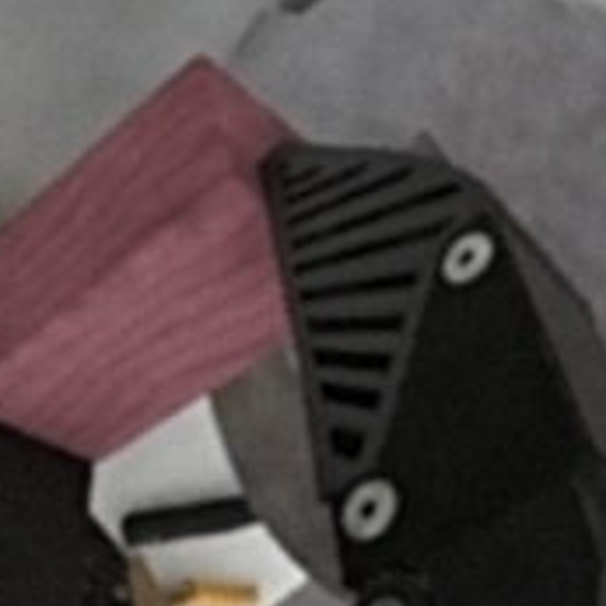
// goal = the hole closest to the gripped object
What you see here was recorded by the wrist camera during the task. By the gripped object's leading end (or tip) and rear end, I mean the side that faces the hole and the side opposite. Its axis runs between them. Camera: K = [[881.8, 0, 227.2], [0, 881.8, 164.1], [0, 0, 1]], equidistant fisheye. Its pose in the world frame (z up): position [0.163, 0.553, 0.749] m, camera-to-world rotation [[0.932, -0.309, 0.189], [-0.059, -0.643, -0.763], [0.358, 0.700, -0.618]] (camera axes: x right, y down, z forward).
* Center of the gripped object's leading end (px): (211,314)
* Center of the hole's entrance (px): (377,296)
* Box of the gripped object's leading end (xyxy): [89, 152, 376, 469]
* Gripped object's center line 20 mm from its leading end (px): (132,265)
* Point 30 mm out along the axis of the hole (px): (263,298)
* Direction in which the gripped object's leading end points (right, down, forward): [0.66, 0.51, 0.56]
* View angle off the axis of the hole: 46°
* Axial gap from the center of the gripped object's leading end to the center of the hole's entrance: 40.9 mm
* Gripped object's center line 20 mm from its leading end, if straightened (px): (114,315)
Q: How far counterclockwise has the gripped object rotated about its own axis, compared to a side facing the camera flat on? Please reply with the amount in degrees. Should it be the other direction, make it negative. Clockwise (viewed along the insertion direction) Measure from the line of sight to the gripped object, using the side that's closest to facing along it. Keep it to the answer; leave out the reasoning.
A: -34
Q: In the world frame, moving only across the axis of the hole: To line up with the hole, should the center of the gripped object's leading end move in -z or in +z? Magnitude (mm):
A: 1.2 mm -z
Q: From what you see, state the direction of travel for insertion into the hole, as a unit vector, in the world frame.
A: [0.85, -0.53, 0.00]
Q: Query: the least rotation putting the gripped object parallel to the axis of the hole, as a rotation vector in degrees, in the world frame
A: [8, 12, 22]
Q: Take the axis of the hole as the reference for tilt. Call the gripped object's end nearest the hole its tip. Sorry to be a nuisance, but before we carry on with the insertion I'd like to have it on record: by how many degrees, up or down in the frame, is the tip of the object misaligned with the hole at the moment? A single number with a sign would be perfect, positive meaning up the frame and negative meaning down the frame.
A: -25°
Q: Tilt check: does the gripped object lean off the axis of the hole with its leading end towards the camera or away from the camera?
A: Away
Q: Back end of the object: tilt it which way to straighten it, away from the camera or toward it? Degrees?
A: Away from the camera, 10°
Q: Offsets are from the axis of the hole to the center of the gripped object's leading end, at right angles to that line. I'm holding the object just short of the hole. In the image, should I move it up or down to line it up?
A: up
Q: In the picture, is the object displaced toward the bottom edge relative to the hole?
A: Yes
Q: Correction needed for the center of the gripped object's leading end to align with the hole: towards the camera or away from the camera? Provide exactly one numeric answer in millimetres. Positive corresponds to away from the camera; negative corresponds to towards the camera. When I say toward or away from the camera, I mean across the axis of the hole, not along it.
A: -1.4
